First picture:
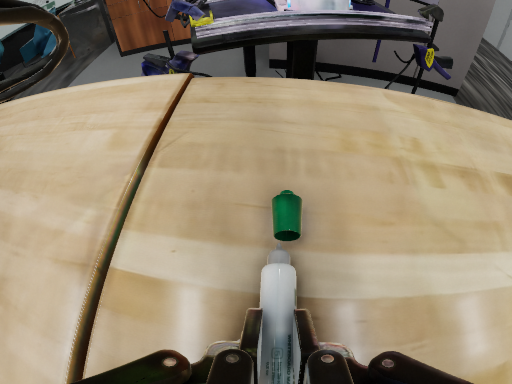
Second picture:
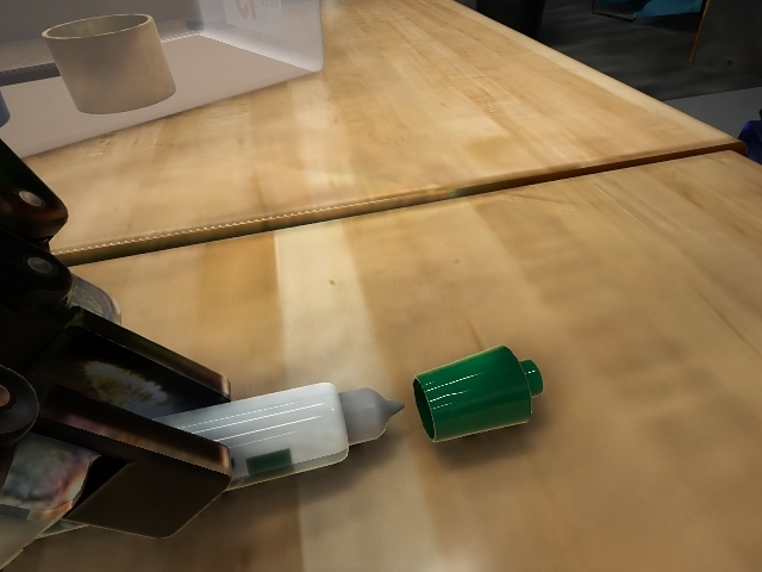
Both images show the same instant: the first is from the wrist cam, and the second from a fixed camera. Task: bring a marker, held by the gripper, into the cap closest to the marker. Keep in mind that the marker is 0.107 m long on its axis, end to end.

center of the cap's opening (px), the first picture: [287, 235]
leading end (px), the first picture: [279, 243]
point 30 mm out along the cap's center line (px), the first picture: [286, 290]
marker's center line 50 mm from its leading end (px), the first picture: [277, 336]
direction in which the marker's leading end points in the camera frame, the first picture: [0.05, -0.78, 0.63]
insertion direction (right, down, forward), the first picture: [0.05, -0.83, 0.56]
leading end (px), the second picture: [404, 404]
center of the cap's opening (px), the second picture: [423, 408]
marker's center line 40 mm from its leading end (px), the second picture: [225, 445]
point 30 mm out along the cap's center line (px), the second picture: [290, 447]
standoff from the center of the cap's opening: 3 mm
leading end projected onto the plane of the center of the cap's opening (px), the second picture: [417, 400]
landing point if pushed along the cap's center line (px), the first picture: [279, 237]

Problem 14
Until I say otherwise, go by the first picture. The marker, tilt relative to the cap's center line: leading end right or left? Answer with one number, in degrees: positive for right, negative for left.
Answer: 0

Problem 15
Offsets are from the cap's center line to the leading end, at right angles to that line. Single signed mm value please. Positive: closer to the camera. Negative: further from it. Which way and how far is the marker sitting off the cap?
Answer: -2

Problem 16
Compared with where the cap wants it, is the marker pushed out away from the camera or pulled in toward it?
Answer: Pushed out

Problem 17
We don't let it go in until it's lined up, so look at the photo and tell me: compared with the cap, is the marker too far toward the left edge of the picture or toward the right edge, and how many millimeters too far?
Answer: Toward the left edge, 4 mm

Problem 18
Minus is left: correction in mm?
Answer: 4 mm

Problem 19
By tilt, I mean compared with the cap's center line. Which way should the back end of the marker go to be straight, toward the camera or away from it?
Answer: Away from the camera, by 5°.

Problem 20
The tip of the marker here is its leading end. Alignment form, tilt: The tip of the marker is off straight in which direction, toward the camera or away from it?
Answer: The tip is off straight by 5° away from the camera.

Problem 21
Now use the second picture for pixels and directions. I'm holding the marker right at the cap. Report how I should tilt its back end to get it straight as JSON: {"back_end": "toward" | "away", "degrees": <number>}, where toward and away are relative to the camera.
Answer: {"back_end": "away", "degrees": 4}

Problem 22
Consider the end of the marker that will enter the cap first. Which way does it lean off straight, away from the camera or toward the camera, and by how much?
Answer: Away from the camera, 4°

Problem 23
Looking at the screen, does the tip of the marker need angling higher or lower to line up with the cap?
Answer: Higher
